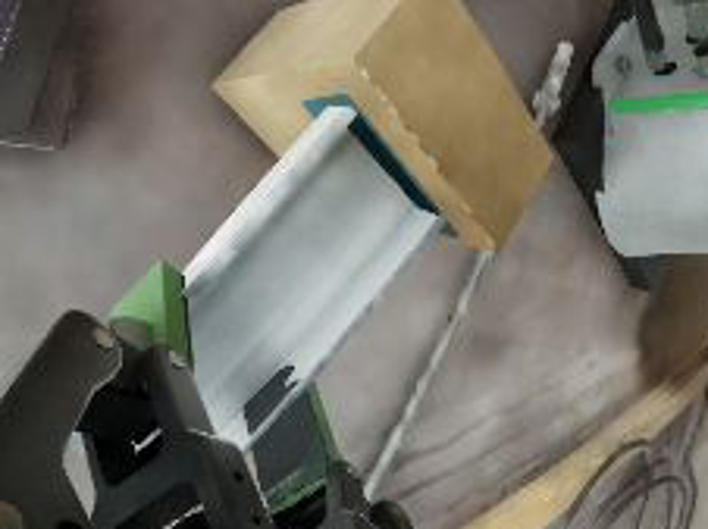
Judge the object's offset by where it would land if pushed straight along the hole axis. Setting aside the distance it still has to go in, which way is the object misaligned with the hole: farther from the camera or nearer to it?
Nearer

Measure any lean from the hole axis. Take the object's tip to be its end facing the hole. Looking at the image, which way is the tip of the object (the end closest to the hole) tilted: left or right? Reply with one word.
right

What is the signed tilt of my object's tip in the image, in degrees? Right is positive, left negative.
5°

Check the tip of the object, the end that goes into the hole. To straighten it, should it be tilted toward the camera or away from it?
Away from it

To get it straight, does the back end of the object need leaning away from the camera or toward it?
Toward the camera

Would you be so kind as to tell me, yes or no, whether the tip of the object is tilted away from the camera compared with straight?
No
